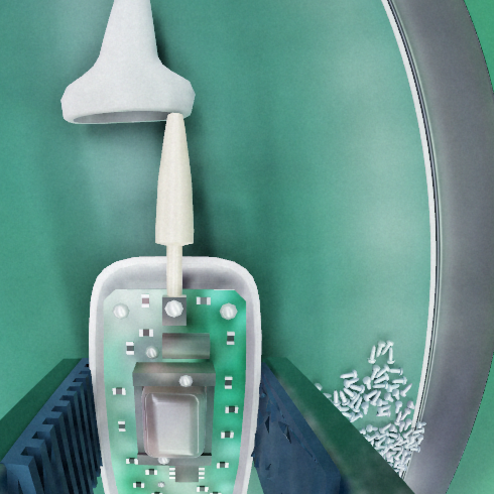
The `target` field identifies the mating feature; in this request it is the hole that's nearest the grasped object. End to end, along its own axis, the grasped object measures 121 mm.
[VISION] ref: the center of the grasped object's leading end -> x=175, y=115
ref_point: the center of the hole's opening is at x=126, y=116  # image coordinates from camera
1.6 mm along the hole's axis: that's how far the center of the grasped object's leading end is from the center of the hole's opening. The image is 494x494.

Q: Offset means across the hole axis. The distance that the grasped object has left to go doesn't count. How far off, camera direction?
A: 7.3 mm too close to the camera.
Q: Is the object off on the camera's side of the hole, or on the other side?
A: the camera's side
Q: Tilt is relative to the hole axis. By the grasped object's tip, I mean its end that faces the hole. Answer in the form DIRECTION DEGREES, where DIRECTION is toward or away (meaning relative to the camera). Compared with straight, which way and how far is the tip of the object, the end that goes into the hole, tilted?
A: away 9
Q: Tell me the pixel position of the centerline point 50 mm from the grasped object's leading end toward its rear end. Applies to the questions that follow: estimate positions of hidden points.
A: x=174, y=377
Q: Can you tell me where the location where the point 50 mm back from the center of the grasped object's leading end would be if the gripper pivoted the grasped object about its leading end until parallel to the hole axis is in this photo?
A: x=170, y=361
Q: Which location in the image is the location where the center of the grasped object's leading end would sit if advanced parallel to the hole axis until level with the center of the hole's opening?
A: x=175, y=107
